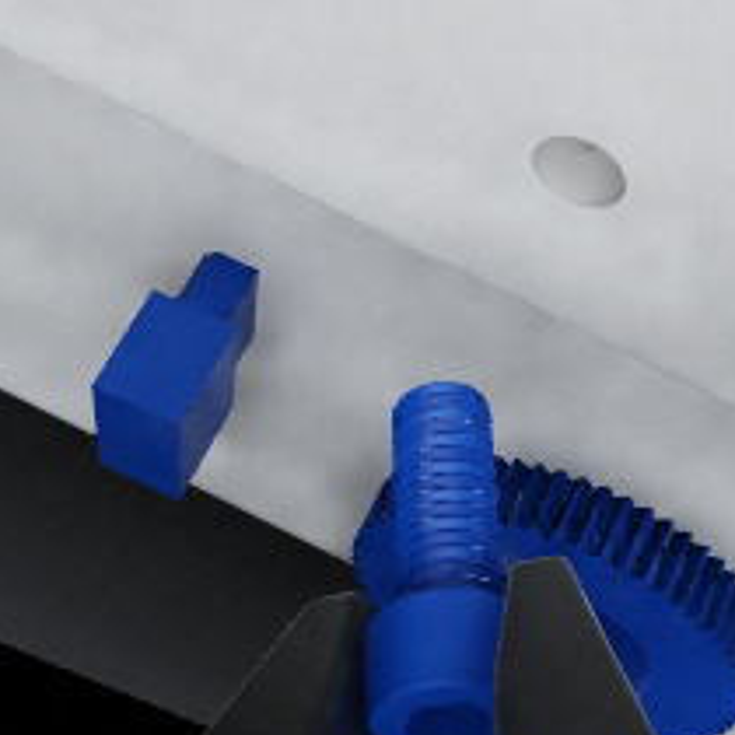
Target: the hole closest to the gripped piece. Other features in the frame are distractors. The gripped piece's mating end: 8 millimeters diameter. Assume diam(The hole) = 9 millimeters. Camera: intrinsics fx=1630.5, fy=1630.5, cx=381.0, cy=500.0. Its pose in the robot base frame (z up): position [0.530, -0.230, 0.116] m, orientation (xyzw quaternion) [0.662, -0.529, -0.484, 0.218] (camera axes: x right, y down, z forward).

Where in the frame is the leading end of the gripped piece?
(441, 413)
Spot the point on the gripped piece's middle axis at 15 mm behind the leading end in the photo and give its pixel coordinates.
(448, 570)
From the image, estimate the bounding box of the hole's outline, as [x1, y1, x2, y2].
[532, 137, 623, 209]
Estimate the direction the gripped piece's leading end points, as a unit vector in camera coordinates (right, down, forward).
[-0.01, -0.82, 0.58]
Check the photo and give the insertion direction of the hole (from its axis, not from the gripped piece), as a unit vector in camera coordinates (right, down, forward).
[0.41, -0.80, 0.44]
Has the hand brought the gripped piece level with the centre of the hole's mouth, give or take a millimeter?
no
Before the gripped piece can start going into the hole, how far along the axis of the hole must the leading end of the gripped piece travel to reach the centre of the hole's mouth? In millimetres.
31.6 mm
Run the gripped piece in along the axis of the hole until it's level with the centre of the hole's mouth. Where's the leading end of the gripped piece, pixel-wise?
(581, 137)
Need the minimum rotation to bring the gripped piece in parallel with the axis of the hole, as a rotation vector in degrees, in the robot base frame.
[-25, -6, 0]
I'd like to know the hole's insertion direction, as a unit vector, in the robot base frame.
[0.00, 0.00, -1.00]
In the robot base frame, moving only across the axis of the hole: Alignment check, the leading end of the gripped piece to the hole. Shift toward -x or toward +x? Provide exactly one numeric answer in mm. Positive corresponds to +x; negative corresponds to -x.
-5.0
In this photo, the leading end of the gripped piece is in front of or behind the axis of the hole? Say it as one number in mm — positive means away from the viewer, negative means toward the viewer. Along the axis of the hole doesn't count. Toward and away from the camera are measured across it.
-4.9
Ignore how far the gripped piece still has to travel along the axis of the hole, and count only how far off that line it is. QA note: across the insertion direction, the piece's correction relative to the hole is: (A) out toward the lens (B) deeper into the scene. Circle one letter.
B
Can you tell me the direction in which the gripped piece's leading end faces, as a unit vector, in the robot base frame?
[-0.10, 0.42, -0.90]
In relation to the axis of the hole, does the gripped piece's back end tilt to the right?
yes
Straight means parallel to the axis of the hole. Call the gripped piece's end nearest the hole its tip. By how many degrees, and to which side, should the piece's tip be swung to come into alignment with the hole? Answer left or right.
23 degrees, right
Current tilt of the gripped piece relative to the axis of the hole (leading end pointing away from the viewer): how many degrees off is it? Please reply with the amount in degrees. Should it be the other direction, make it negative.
12
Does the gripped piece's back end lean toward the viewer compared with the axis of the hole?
yes
